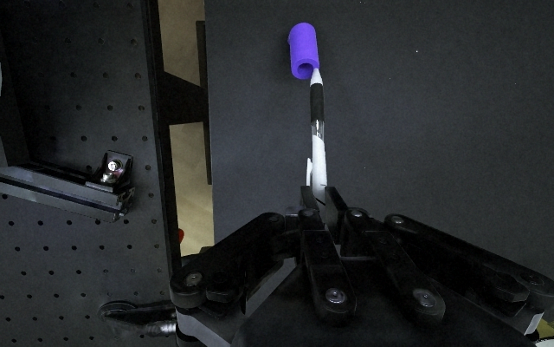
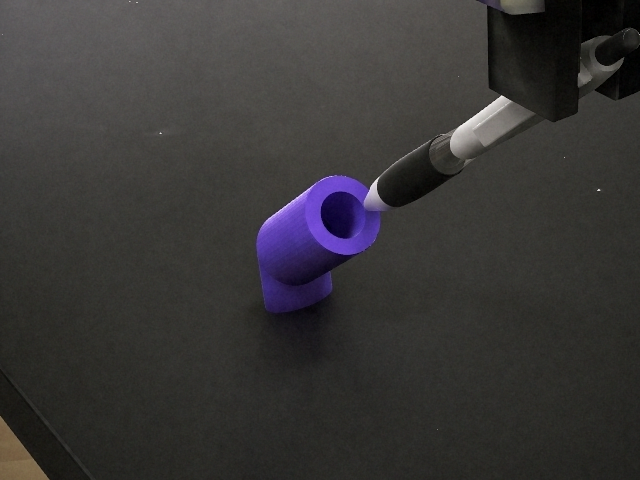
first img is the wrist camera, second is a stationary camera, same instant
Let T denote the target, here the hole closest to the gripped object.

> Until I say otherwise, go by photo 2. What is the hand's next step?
Tilt the gripped object's back end 2.6° to the right and 2.1° toward the top of the picture, pivoting on its leading end. Shift the gripped object 8 mm to the left and 4 mm toward the bottom of the picture. Then push it straight in.
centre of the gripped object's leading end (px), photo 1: (315, 69)
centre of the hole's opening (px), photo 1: (305, 69)
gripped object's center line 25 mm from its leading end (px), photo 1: (316, 93)
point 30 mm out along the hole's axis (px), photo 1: (307, 98)
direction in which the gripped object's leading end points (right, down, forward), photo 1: [0.03, -0.93, 0.35]
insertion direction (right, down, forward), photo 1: [-0.03, -0.93, 0.37]
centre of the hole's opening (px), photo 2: (343, 214)
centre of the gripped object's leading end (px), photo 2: (369, 204)
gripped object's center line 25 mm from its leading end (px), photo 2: (403, 182)
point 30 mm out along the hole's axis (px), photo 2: (387, 185)
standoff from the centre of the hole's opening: 0 mm
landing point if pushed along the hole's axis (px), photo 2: (369, 204)
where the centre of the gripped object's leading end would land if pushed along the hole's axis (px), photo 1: (315, 69)
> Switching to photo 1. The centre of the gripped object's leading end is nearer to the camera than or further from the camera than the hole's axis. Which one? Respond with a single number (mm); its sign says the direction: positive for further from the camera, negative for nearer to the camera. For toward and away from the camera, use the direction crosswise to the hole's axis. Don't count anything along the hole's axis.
2
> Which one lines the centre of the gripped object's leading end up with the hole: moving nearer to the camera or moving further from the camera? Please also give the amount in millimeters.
2 mm nearer
